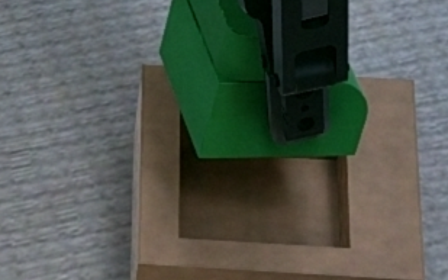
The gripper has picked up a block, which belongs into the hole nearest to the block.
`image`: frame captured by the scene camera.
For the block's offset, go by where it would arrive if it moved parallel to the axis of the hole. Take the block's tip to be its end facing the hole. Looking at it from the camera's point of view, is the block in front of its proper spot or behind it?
behind
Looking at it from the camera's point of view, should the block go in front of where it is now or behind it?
front
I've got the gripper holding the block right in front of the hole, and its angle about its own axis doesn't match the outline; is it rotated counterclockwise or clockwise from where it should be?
It's rotated 13° counterclockwise from where it should be.
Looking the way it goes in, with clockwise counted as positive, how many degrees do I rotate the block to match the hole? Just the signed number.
+13
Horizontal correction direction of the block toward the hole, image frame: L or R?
R
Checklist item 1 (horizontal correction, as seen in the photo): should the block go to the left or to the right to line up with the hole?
Right
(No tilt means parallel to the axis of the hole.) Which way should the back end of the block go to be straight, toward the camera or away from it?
Toward the camera, by 11°.
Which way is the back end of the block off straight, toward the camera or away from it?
Away from the camera, by 11°.
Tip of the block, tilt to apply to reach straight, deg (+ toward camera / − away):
-11°
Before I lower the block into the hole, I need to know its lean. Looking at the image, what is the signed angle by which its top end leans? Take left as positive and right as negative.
-5°
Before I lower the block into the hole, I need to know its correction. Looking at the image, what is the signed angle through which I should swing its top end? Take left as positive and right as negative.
5°
